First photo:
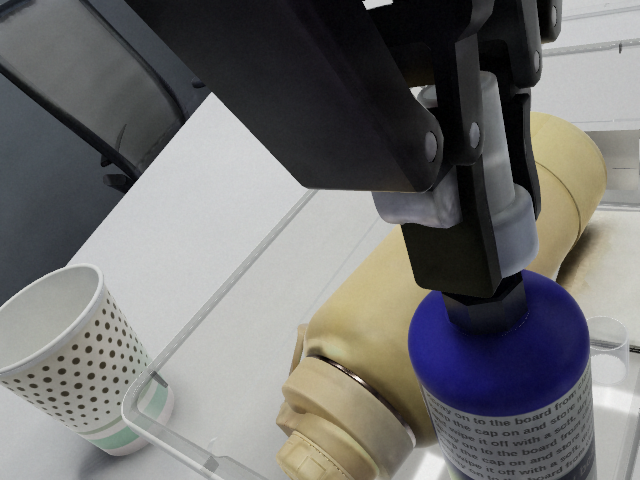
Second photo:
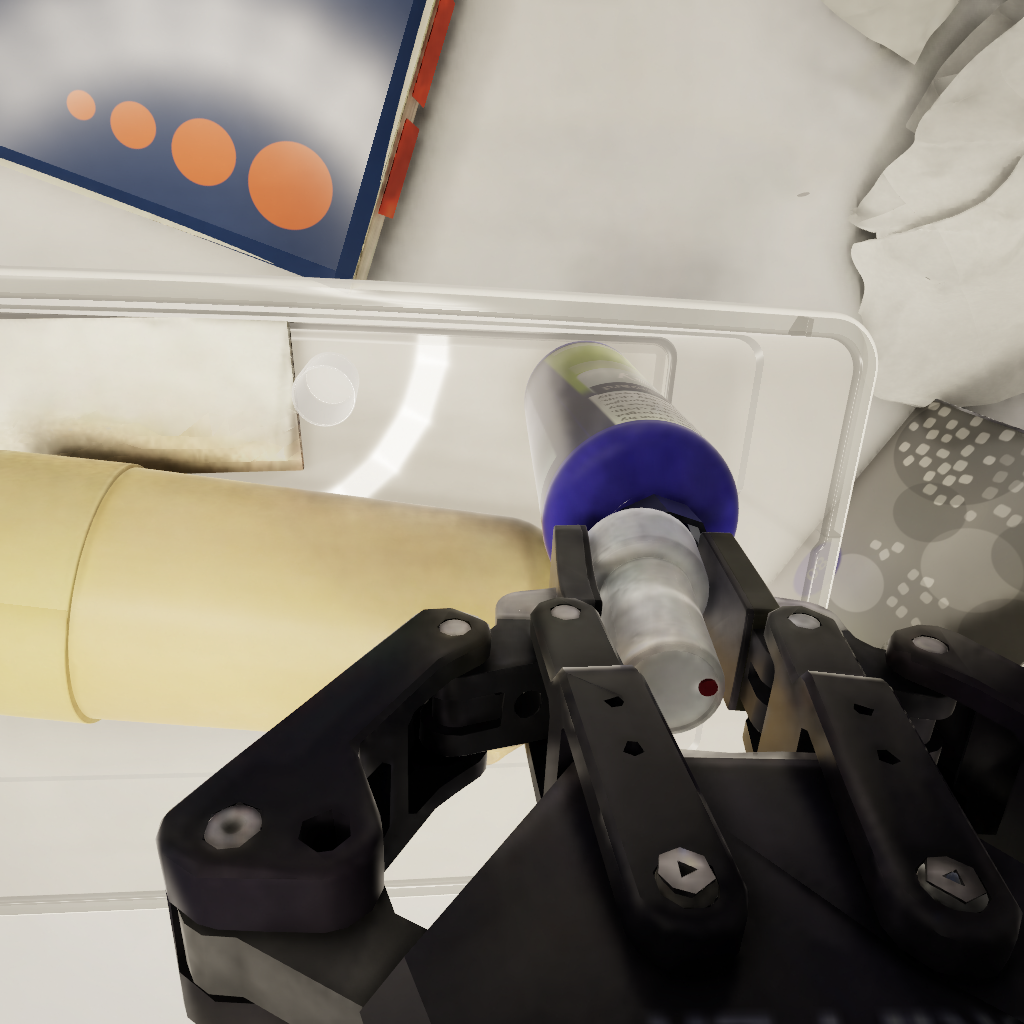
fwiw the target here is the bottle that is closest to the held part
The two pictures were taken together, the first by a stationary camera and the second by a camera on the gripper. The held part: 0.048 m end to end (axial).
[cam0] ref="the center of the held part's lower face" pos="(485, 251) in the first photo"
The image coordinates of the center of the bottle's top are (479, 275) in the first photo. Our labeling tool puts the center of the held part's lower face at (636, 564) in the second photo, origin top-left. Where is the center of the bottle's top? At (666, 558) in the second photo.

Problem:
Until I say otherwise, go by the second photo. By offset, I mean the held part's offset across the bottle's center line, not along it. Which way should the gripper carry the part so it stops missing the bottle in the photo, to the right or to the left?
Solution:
It should carry it to the right.
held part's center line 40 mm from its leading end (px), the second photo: (671, 665)
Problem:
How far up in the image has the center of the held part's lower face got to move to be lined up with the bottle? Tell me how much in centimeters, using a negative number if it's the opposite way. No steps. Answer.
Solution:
0.0
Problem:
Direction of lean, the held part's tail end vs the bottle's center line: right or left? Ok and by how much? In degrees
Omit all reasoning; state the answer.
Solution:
left, 6°
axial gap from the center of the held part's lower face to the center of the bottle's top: 0.2 cm
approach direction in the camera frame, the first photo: [0.35, 0.75, 0.56]
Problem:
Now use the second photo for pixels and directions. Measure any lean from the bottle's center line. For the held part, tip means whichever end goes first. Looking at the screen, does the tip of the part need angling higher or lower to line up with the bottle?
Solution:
Lower
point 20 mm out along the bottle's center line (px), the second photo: (696, 597)
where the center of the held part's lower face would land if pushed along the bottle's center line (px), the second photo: (633, 560)
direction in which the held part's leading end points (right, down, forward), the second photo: [-0.01, -0.39, 0.92]
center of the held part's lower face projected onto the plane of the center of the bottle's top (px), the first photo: (486, 256)
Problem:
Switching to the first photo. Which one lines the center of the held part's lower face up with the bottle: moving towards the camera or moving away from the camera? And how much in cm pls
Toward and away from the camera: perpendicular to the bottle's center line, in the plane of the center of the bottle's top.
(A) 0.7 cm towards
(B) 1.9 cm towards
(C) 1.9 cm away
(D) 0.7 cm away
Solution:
A
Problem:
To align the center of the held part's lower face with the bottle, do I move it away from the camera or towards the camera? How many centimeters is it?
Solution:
towards, 0.7 cm
